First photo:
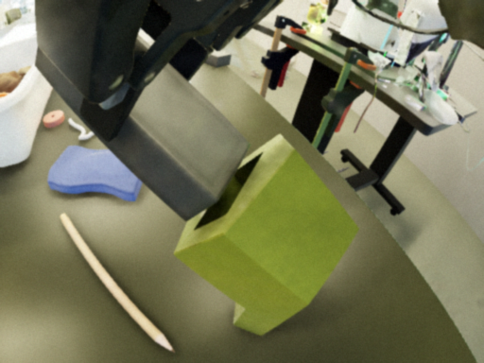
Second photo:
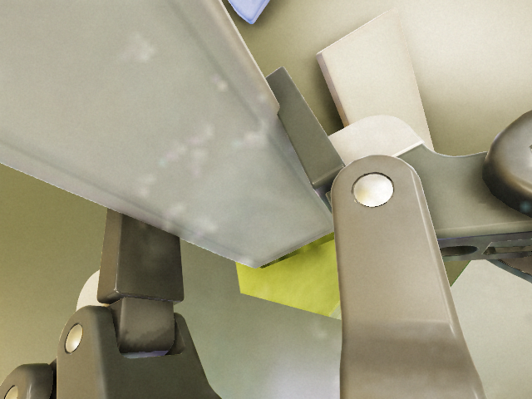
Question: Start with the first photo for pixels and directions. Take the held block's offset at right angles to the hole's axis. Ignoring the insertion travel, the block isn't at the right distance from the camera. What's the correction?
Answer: Move it farther from the camera.
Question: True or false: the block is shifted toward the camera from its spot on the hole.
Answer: True
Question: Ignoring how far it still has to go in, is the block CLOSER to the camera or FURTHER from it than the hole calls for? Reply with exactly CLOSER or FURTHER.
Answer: CLOSER
